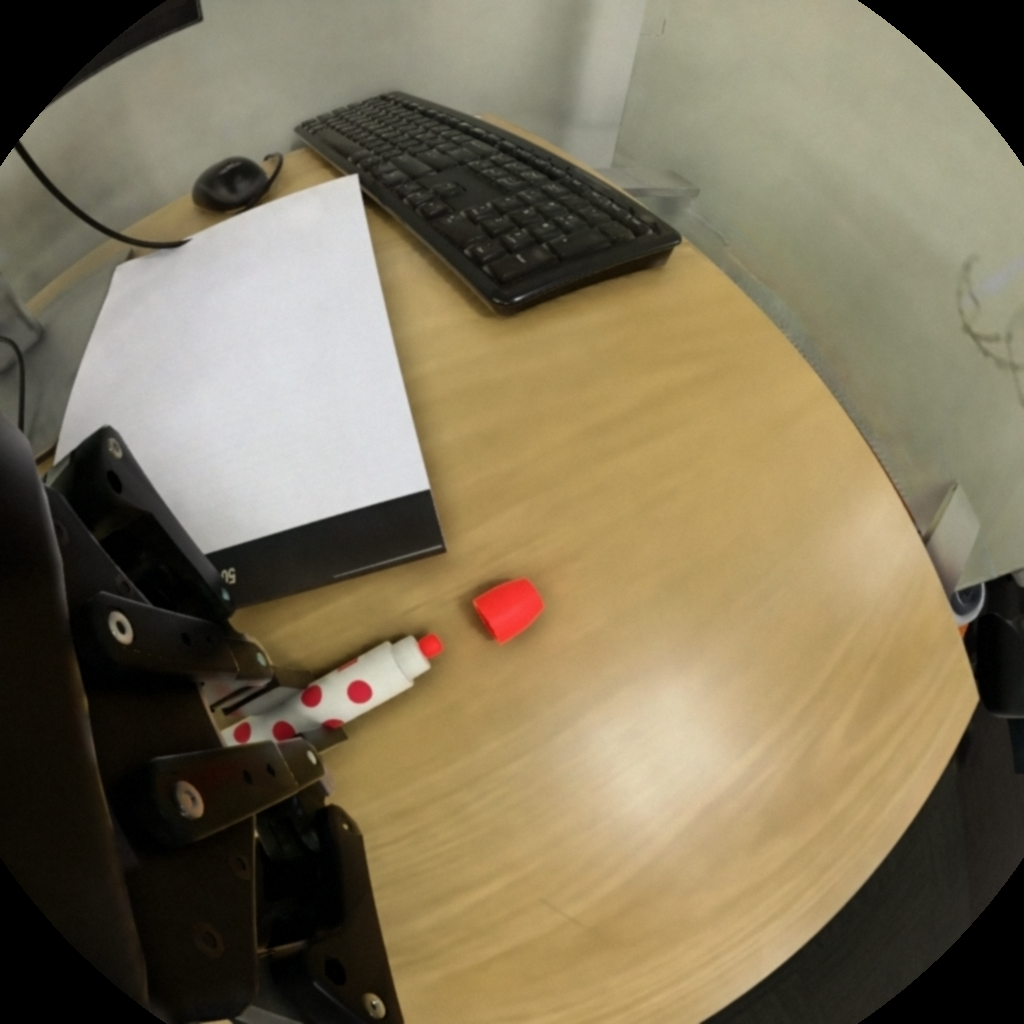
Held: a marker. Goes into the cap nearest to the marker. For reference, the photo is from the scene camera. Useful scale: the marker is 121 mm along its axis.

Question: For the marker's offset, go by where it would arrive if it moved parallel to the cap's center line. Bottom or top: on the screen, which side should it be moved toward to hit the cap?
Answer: bottom
